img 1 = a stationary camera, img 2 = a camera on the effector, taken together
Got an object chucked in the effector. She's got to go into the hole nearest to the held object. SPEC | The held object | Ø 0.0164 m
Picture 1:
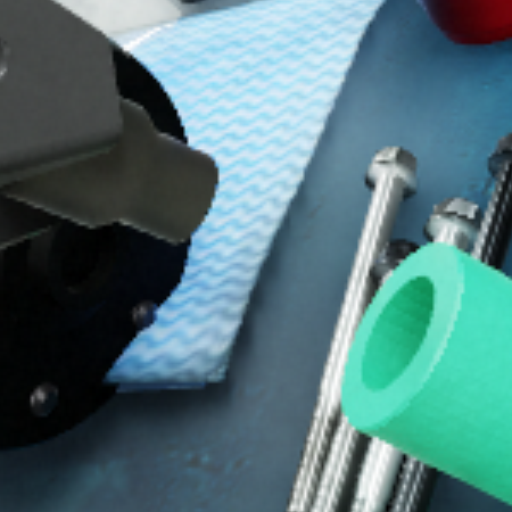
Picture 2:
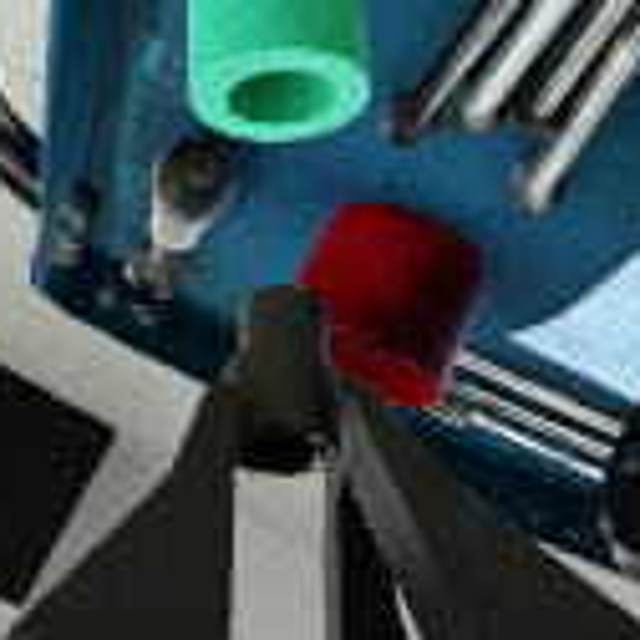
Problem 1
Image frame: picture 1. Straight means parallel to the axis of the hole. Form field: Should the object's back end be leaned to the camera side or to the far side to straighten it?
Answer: The back end should be leaned 11.9° to the far side.
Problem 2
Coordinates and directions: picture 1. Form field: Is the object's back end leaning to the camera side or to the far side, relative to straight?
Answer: The back end leans 11.9° to the camera side.
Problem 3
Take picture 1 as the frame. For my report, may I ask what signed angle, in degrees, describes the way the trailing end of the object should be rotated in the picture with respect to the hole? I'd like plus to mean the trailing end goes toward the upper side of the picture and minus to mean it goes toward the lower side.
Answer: +5.1°
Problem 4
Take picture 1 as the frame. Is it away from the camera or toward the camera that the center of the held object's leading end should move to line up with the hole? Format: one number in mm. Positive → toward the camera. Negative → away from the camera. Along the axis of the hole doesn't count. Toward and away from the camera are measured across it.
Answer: 0
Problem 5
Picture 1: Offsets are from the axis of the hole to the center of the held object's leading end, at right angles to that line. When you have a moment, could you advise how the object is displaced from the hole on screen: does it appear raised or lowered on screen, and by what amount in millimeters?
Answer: Raised, 3 mm
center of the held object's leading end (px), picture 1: (195, 200)
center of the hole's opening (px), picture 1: (397, 332)
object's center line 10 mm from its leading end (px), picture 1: (127, 172)
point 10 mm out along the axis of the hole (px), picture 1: (337, 301)
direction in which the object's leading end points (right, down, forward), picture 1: [0.79, 0.36, 0.49]
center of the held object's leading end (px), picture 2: (285, 304)
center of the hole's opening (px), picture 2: (281, 98)
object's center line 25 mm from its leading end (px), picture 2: (280, 454)
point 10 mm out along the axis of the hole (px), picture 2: (285, 153)
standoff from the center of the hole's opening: 34 mm
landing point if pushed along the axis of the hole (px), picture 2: (271, 106)
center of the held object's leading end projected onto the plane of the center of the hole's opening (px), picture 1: (405, 313)
